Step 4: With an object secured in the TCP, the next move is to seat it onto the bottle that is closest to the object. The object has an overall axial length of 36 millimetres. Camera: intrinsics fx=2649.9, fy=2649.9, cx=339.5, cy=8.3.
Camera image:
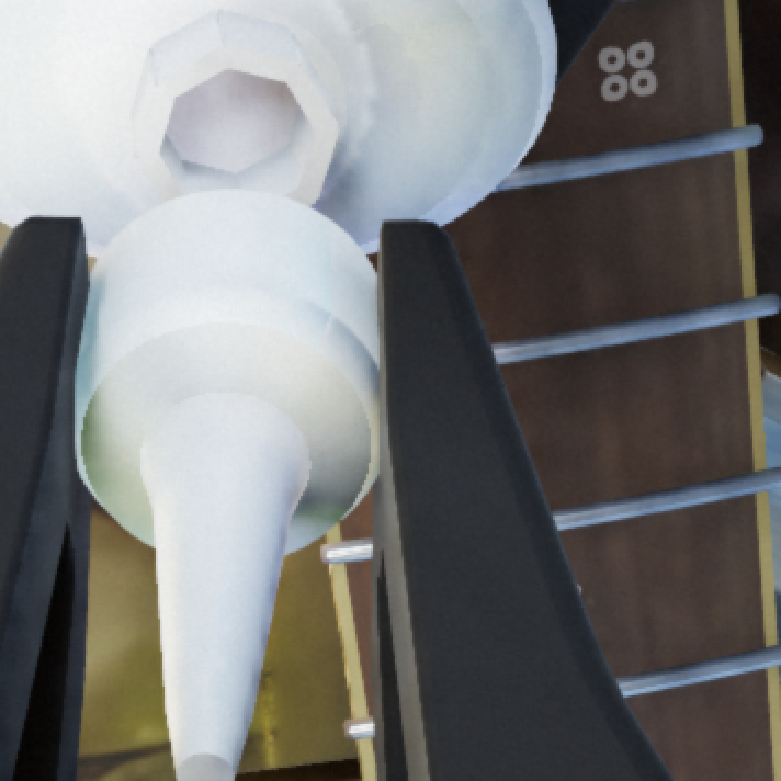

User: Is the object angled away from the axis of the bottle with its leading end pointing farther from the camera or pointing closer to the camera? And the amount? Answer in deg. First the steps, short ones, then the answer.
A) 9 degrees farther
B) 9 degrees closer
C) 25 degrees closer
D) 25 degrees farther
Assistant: If it were straight, the object would be seen about 23° from end-on
It's seen about 32° from end-on
Its rear end leans 32 - 23 = 9° farther from the camera, so its leading end points closer to the camera
Answer: B
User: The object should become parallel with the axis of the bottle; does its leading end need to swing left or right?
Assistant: left
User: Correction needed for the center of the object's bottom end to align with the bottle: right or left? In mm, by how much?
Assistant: 2.5 mm right
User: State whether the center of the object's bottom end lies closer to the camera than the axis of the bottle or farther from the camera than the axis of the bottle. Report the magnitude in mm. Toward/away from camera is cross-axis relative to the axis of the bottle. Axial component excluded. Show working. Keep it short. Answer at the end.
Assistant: Leading end at (234, 323), bottle at (238, 142)
Gap along the axis ≈ 19.6 mm
Pushed straight on, it lands at (208, 198)
Its miss has a component of 48.5 px farther from the camera
Scale that way ≈ 15.58 px/mm
Offset = 48.5 / 15.58 = 3.1 mm
Answer: 3.1 mm farther
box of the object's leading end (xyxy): [80, 189, 387, 450]
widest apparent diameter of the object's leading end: 306 px
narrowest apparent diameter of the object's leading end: 260 px
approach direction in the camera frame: [-0.12, -0.27, 0.96]
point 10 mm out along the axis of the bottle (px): (252, 198)
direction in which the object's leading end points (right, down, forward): [0.00, -0.42, 0.91]
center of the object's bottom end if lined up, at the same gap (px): (267, 260)
